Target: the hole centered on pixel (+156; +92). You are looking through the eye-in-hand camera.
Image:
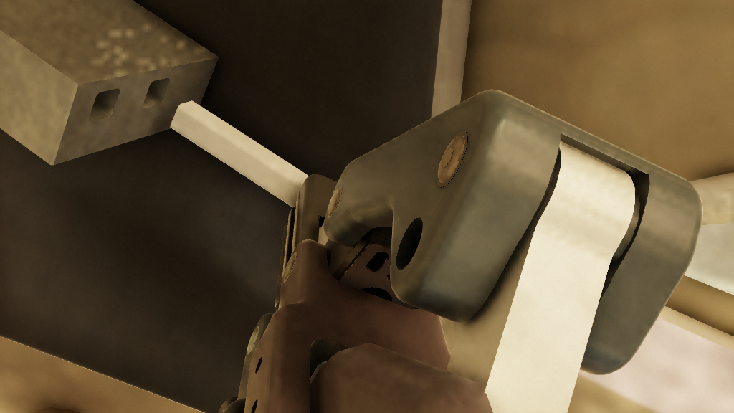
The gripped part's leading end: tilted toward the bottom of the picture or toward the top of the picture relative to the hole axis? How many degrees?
Down, 1 deg
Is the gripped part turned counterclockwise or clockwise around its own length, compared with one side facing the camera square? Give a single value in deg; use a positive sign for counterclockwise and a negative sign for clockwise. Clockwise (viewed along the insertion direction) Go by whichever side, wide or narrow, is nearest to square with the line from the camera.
27
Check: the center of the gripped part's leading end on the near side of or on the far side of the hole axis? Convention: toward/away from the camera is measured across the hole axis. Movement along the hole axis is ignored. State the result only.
Far side
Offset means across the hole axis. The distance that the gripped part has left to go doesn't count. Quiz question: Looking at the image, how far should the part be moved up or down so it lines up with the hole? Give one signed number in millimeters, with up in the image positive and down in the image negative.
+0.8 mm
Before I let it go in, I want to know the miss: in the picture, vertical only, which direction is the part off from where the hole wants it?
Down
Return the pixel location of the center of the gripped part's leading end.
(181, 114)
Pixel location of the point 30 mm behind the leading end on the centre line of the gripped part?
(280, 178)
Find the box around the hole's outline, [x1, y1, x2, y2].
[141, 77, 171, 108]
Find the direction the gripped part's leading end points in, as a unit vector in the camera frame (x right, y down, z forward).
[-0.83, -0.54, 0.12]
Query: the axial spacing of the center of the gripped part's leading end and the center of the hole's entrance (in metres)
0.0055 m
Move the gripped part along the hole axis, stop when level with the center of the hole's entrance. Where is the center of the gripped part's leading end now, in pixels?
(164, 102)
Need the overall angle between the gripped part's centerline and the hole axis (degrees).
3 deg
